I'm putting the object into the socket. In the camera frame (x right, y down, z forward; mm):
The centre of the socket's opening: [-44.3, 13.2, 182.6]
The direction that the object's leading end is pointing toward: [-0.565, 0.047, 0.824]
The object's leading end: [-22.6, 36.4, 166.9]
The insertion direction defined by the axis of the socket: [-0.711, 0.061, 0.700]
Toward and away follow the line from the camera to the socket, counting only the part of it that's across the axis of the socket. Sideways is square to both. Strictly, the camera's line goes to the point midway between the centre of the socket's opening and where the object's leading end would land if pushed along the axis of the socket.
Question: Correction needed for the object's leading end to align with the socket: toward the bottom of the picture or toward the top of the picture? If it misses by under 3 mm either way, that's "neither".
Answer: Up
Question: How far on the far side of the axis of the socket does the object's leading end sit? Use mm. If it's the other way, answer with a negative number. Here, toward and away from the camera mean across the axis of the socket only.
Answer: +7.8
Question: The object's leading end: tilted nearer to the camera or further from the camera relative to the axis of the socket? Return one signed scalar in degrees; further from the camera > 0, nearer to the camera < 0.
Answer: +11
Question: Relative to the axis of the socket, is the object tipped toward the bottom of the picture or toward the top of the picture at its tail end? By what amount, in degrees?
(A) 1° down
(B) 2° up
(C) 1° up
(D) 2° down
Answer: D
